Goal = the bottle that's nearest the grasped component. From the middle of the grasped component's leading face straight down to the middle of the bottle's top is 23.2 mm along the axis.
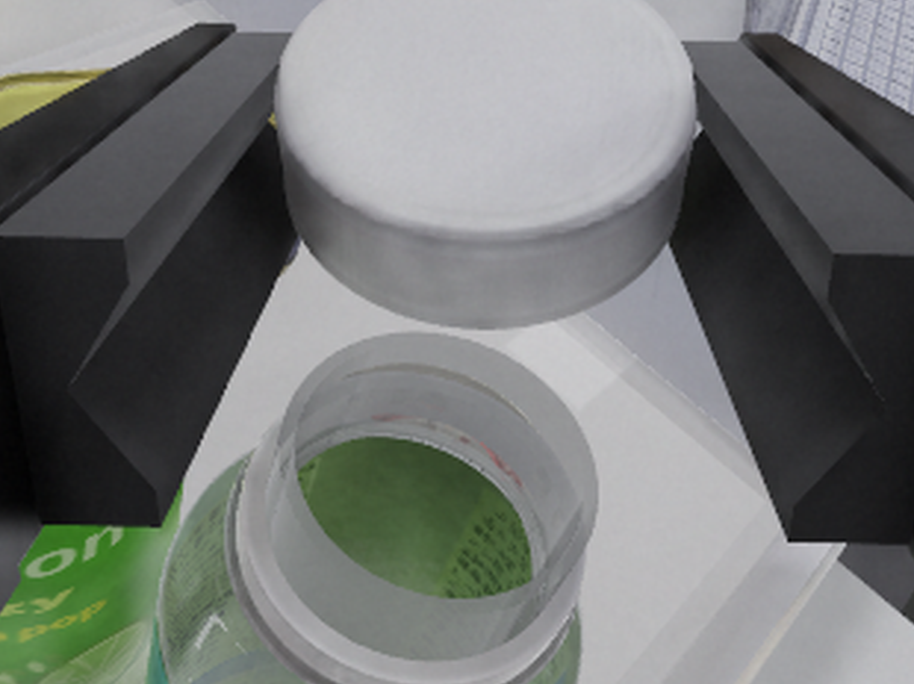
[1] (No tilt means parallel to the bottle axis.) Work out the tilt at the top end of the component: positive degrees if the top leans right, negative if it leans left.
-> -12.2°
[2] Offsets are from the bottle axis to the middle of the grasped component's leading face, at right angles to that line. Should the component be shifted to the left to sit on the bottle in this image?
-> No
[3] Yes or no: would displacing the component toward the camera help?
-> Yes
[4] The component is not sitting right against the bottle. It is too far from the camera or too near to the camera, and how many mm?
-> Too far from the camera, by 18.8 mm.
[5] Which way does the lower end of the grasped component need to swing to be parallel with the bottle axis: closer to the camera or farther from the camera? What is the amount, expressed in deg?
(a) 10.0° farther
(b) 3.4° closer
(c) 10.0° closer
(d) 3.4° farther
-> c
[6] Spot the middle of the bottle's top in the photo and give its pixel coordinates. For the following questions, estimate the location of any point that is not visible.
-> (443, 458)
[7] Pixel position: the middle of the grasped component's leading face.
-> (484, 168)
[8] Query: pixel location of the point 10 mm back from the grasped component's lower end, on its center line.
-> (486, 96)
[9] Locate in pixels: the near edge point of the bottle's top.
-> (391, 601)
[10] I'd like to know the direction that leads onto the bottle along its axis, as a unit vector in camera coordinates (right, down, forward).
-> [-0.26, 0.66, 0.71]
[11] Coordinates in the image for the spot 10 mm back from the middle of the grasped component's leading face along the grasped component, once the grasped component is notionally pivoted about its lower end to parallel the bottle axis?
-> (512, 91)
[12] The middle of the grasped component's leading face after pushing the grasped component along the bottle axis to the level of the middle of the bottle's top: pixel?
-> (431, 313)
